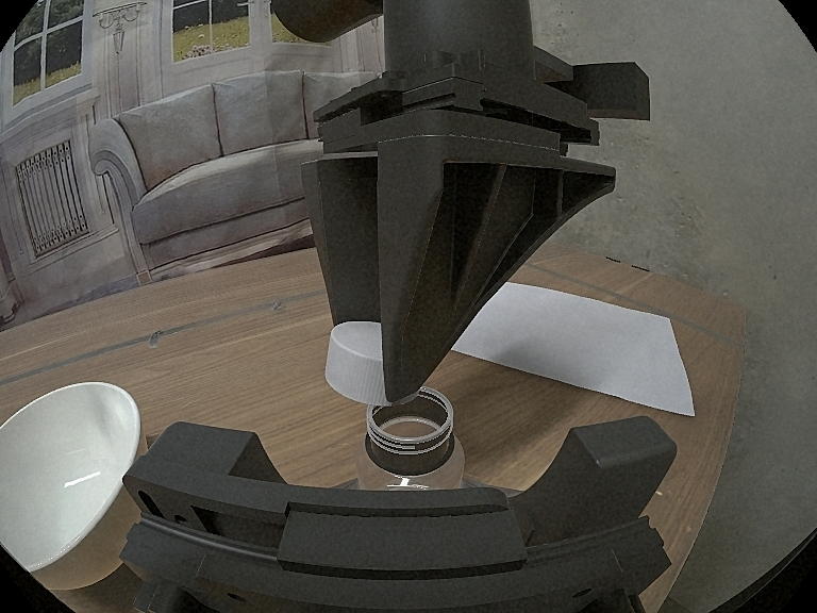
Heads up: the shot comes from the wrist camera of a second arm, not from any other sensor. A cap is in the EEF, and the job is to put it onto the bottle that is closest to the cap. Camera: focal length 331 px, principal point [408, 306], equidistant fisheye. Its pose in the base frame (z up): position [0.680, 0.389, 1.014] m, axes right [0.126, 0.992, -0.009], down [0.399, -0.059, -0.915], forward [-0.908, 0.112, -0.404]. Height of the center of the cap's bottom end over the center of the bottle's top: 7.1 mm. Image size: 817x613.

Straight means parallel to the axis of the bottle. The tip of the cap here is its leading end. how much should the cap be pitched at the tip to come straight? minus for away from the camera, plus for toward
-8°
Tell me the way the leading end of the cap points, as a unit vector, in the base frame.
[0.12, -0.24, -0.96]
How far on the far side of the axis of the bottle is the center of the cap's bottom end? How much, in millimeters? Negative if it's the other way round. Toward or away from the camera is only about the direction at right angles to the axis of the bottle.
+9.0
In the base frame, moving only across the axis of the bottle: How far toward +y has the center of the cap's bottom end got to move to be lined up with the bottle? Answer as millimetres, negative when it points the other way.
+13.4
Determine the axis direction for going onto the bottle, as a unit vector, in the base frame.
[0.00, 0.00, -1.00]
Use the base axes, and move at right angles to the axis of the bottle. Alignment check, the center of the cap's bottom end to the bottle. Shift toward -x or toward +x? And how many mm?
+x, 9.7 mm
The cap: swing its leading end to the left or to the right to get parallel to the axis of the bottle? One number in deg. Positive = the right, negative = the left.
+13
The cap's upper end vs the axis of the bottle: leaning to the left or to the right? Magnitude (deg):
Right, 13°
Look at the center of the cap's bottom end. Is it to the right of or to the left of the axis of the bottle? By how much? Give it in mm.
Left, 13.9 mm
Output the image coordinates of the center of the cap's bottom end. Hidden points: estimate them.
[371, 382]
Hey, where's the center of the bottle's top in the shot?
[409, 409]
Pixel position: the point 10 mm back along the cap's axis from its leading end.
[376, 359]
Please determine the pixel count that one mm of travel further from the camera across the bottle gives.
1.7
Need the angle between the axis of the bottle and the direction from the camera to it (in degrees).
48°
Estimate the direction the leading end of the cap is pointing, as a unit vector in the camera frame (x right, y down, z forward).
[-0.21, 0.94, 0.25]
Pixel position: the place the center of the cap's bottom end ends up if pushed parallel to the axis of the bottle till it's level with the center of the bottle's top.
[373, 396]
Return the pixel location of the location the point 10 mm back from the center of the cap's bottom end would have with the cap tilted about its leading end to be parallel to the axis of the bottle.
[370, 360]
